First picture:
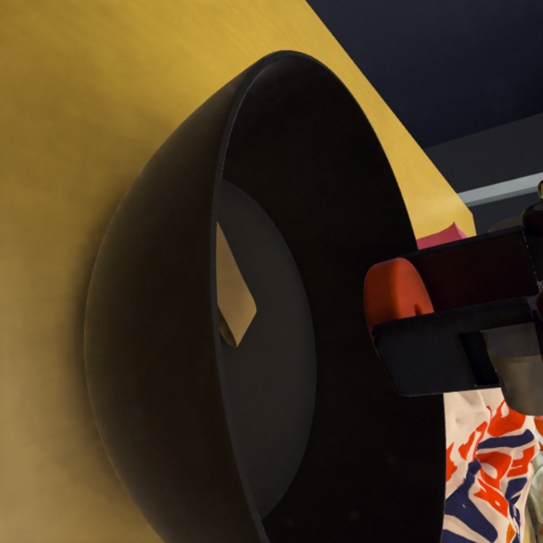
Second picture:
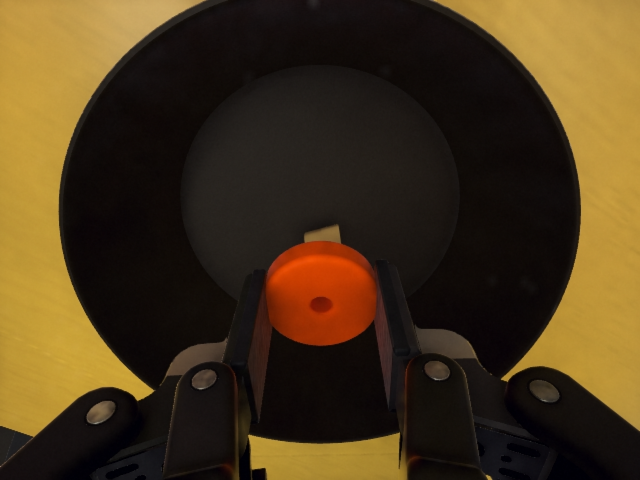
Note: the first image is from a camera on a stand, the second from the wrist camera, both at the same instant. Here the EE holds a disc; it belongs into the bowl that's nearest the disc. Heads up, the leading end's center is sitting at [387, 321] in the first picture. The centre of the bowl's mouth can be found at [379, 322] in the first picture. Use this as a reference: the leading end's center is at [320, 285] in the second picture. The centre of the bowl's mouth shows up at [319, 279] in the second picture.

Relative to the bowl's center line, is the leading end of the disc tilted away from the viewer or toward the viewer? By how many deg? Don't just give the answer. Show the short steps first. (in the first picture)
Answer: Leading end at [387, 321]
10 mm back along its center line: [419, 314]
If it were straight, that would be at [420, 316]
The difference has a component of 0.4 px toward the viewer
At about 0.77 px/mm, that's 0.4 / 0.77 = 0.5 mm
Its back end leans asin(0.5 / 10) = 3° that way, so its leading end points away from the viewer
=> Away, 3 degrees
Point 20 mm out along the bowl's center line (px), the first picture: [444, 314]
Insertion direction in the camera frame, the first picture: [-0.85, 0.18, 0.50]
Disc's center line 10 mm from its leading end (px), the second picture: [321, 305]
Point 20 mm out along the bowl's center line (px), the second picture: [318, 316]
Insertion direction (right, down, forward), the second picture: [0.00, -0.44, 0.90]
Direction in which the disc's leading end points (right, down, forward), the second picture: [-0.01, -0.52, 0.85]
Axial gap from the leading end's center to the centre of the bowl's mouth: 3.0 mm
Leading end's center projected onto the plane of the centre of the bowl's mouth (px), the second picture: [320, 280]
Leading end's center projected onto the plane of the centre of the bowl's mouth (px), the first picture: [378, 322]
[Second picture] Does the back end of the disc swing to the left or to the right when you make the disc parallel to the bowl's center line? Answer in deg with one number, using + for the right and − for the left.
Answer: -1
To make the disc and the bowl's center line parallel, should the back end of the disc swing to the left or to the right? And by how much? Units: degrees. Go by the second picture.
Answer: Left, 1 degree
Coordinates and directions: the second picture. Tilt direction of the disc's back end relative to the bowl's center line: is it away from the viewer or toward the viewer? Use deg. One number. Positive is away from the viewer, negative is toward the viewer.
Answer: +5
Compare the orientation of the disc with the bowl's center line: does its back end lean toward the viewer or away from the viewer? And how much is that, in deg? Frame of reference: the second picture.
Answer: Away, 5 degrees
